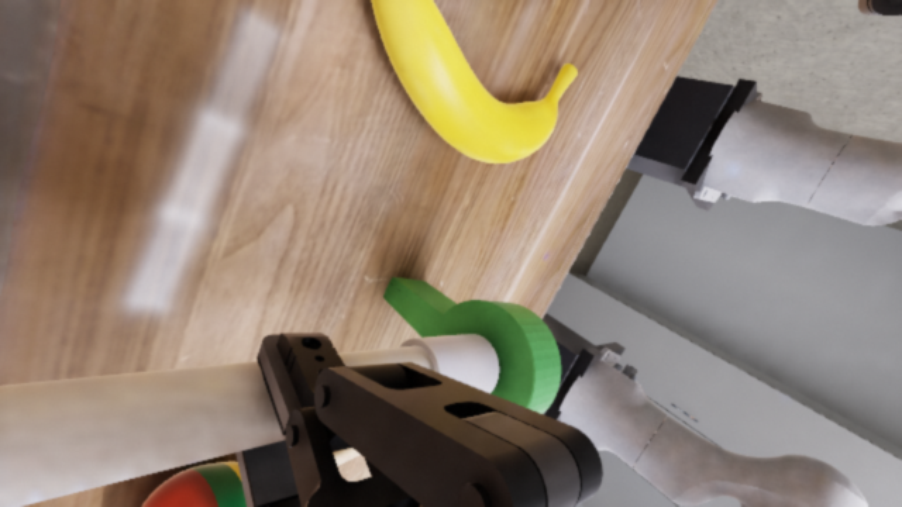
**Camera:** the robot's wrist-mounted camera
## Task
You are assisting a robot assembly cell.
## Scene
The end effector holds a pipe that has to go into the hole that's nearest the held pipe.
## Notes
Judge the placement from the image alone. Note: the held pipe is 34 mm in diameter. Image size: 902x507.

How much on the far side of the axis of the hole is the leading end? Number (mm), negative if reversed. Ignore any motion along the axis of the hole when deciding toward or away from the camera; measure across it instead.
-4.6

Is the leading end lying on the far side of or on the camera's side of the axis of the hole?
Camera's side

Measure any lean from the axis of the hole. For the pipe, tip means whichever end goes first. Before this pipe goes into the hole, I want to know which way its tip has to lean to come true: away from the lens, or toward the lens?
Away from the lens

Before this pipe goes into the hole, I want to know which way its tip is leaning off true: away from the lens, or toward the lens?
Toward the lens

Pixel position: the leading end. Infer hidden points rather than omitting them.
[474, 365]

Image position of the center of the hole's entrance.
[473, 366]

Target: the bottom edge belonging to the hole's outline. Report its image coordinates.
[479, 398]

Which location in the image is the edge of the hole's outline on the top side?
[468, 335]

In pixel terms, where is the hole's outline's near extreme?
[499, 362]

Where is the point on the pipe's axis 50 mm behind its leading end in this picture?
[403, 377]

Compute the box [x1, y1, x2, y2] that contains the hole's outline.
[449, 335, 500, 398]

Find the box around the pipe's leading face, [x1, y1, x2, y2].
[451, 334, 499, 398]

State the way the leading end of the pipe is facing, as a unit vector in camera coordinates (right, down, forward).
[0.68, 0.10, 0.72]

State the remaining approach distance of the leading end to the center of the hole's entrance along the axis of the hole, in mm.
5.8 mm

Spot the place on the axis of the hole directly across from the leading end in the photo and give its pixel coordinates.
[467, 367]

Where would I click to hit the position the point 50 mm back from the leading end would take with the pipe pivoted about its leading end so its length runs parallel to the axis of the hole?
[410, 375]

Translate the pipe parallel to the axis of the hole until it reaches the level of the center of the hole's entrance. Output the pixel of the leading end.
[480, 364]
